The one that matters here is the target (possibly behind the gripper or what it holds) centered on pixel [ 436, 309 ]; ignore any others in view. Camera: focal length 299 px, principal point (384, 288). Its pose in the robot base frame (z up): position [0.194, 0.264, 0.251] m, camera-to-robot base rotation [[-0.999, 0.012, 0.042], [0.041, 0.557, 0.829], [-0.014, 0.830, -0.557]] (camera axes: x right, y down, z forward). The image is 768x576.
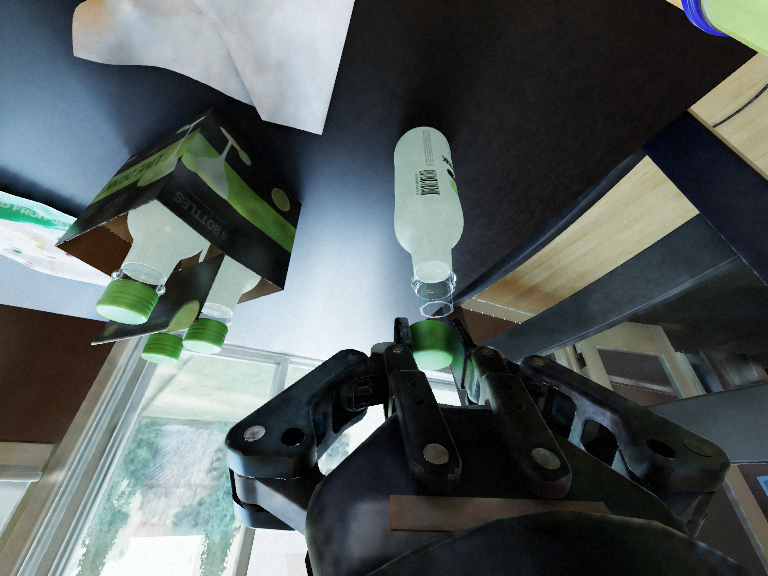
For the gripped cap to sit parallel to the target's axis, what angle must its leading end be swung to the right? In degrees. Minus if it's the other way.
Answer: 0.6
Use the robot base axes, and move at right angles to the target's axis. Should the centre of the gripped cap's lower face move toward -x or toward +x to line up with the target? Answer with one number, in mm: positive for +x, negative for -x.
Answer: -6.2
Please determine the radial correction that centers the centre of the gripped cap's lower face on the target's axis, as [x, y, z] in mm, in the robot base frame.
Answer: [-6.2, -0.7, 0.0]
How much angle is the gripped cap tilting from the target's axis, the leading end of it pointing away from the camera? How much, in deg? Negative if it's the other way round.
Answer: 5.9
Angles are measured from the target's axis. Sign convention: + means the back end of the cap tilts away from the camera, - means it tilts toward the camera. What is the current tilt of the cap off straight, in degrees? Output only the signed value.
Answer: -5.9
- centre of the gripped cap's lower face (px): (427, 331)
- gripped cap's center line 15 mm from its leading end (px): (429, 356)
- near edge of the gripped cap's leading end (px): (426, 319)
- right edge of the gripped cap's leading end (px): (450, 330)
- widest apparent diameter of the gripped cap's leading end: 46 px
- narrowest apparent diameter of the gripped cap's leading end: 24 px
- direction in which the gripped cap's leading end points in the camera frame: [0.02, -0.77, 0.64]
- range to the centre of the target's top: 17.9 cm
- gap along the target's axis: 13.9 mm
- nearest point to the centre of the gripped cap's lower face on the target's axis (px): (438, 331)
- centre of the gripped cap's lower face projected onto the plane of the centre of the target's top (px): (426, 310)
